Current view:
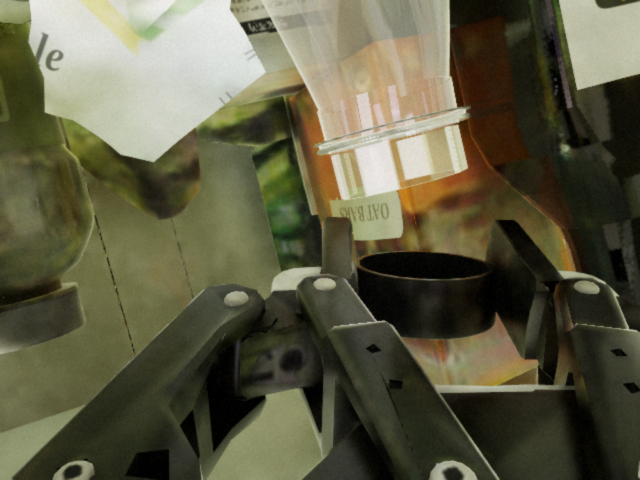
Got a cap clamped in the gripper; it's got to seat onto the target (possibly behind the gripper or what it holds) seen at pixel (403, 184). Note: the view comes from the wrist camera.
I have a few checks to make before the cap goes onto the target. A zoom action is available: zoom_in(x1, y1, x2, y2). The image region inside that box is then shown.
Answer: zoom_in(290, 150, 540, 400)
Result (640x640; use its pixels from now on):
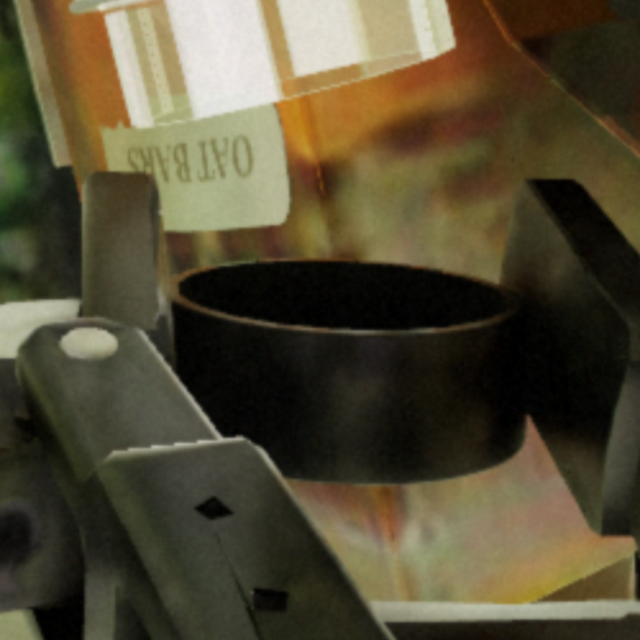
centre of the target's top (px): x=289, y=89
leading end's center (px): x=340, y=289
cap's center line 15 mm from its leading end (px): x=336, y=424
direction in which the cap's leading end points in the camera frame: [0.00, -0.98, -0.18]
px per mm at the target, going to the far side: 0.6
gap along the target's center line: 22 mm
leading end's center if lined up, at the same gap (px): x=337, y=299
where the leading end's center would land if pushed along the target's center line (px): x=295, y=85

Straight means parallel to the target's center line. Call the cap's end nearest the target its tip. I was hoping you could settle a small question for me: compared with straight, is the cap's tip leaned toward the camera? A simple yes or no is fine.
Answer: Yes

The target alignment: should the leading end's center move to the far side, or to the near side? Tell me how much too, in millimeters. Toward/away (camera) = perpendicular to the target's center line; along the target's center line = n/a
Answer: Hard to tell from this view: probably between 17 mm to the near side and 2 mm to the far side. I'd look again from closer, or from another side.

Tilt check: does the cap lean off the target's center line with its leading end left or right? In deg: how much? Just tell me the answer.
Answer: right, 14°
